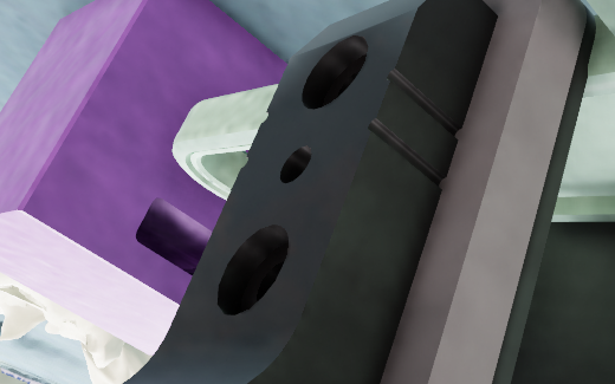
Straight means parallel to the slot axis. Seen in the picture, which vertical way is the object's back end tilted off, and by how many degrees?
Down, 4°
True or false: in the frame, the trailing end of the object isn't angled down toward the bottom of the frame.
False
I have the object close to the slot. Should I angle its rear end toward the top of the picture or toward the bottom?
Top
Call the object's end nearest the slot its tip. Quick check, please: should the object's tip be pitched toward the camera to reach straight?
Yes
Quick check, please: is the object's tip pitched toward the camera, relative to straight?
No
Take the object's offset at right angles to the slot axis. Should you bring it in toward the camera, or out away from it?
Out away from it
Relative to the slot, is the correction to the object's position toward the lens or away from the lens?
Away from the lens
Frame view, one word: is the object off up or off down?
up
